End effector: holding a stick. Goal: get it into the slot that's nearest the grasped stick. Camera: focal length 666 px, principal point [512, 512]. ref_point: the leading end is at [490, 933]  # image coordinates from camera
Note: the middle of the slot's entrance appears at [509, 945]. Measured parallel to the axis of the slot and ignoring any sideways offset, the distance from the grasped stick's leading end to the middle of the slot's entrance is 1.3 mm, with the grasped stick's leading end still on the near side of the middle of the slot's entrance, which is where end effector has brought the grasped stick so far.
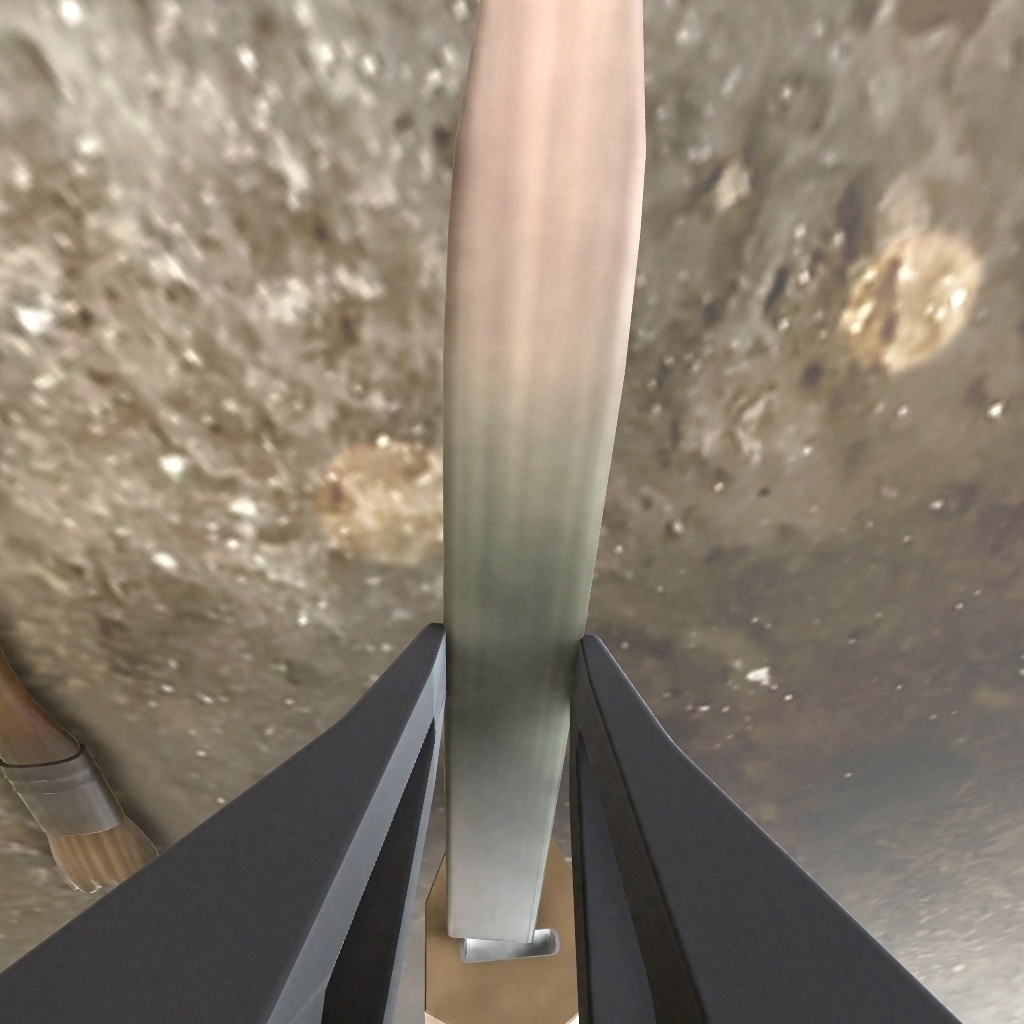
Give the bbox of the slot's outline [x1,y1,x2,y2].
[463, 928, 557, 962]
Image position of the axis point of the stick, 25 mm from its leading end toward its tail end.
[493, 889]
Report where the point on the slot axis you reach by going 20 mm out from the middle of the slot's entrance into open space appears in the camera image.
[513, 905]
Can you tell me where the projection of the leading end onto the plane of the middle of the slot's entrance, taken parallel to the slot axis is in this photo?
[490, 935]
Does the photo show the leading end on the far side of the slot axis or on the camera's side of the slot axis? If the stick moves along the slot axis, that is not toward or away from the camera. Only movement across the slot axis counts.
far side
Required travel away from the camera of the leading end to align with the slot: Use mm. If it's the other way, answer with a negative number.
-1.8
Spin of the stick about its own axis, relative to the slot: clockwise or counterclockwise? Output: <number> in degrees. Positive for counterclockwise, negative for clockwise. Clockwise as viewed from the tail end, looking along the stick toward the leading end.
-9
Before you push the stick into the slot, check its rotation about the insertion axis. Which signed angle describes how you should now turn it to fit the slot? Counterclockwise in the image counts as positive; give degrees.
+9°
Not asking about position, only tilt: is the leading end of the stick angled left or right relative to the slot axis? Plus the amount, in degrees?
1 degree left
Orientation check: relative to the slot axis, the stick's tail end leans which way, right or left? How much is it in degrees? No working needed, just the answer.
1 degree right
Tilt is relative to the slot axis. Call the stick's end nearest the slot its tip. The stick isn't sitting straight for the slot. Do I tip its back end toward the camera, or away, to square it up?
Away
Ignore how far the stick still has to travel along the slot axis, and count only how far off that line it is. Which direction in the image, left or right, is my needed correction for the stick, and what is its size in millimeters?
Right, 5.4 mm
